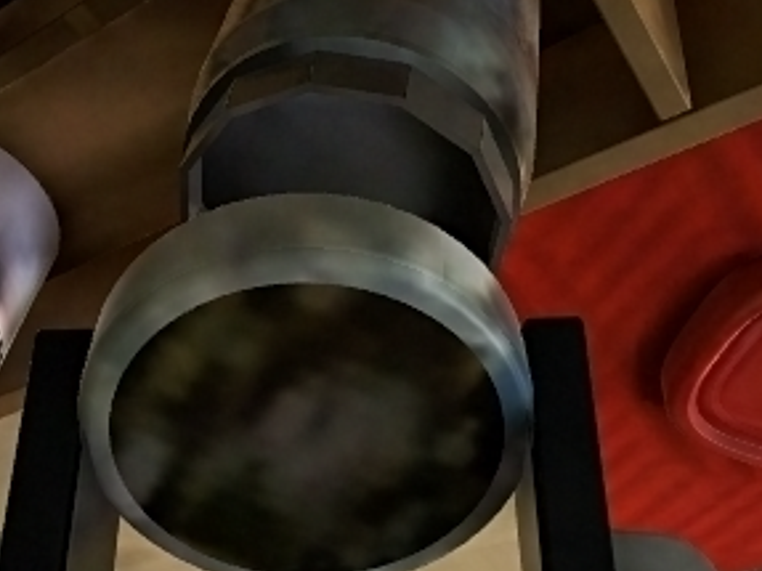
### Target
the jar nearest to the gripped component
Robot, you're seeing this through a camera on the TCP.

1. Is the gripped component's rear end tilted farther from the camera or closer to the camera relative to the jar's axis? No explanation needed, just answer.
closer

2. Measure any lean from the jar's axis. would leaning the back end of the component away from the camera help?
yes

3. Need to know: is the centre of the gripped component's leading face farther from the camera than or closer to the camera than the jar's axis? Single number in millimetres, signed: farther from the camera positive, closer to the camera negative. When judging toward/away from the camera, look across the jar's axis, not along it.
0.2

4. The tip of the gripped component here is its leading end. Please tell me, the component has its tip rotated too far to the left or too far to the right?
Too far to the left.

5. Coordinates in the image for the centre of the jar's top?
(341, 228)

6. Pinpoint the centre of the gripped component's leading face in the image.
(309, 378)

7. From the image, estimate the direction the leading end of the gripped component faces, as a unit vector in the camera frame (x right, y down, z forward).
[0.00, -0.60, 0.80]

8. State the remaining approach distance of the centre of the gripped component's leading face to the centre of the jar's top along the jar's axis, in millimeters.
29.2 mm

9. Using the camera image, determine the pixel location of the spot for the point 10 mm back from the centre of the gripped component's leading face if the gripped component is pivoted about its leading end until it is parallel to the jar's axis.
(296, 440)

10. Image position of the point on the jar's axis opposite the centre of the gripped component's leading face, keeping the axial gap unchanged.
(308, 377)
